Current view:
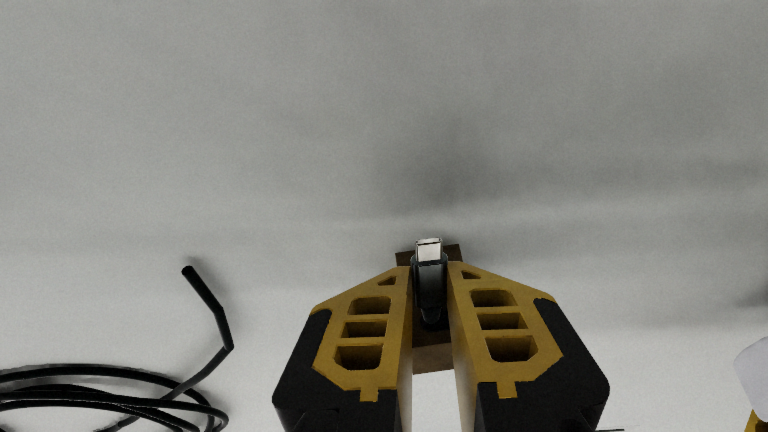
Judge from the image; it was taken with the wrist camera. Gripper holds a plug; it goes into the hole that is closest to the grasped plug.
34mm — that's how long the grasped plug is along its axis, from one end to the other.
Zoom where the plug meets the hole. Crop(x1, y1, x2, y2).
crop(370, 230, 510, 370)
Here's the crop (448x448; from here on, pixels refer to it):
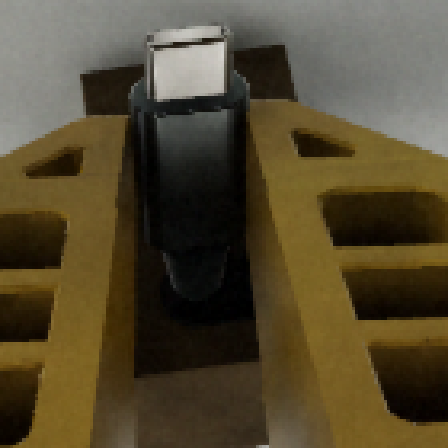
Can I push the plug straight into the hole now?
Not yet. Tilt the plug's rear end 16° towards the camera, pivoting on its leading end. Move the plug 3 mm right and 1 mm away from the camera. Then slide it straight in.
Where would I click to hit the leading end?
x=196, y=284
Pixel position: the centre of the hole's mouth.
x=225, y=288
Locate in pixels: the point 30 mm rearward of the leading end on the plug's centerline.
x=188, y=68
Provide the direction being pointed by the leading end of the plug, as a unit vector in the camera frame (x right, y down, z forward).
[0.08, 0.80, 0.60]
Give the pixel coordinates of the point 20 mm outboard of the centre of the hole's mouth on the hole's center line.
x=219, y=198
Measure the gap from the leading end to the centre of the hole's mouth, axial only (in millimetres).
3 mm
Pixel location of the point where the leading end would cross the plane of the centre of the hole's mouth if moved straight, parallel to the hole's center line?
x=197, y=294
